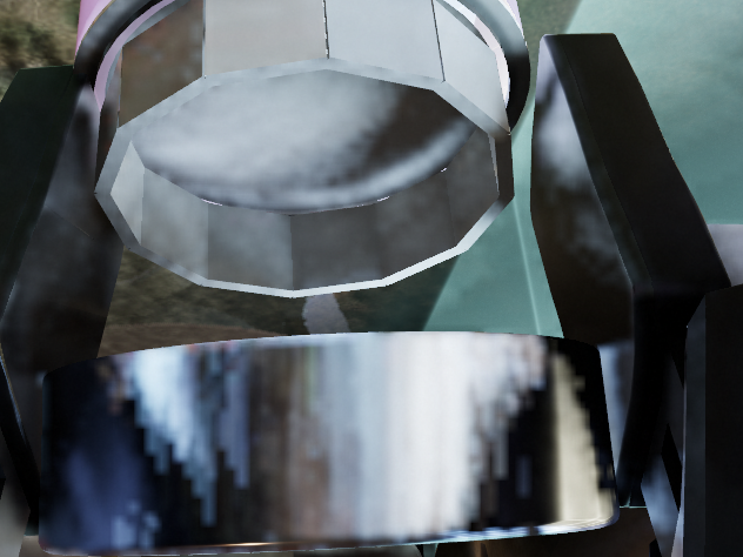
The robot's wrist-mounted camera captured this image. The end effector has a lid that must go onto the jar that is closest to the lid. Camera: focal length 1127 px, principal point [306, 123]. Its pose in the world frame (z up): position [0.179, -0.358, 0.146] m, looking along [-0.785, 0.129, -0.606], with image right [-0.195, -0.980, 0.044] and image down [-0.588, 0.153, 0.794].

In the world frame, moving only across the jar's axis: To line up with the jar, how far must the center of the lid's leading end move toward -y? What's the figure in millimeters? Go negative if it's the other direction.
0

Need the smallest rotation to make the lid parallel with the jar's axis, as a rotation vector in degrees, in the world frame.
[3, 19, 0]

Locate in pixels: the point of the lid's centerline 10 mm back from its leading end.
[327, 502]

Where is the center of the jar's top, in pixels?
[306, 195]

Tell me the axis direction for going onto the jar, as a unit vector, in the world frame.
[0.00, 0.00, -1.00]

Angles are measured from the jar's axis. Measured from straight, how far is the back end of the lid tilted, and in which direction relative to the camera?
19°, away from the camera

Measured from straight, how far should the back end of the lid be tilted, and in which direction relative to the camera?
19°, toward the camera

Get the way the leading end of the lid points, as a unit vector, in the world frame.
[0.32, -0.06, -0.95]

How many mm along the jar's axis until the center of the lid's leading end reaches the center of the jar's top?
17 mm

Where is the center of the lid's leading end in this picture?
[321, 370]

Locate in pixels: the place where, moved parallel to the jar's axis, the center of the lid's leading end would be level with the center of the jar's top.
[311, 192]

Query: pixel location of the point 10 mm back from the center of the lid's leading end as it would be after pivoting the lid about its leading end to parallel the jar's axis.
[328, 494]

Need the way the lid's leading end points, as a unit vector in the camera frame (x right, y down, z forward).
[-0.05, -0.95, 0.31]

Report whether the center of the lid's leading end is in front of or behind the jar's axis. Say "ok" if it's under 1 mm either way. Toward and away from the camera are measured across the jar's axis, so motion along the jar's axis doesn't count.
ok

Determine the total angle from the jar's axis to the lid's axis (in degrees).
19
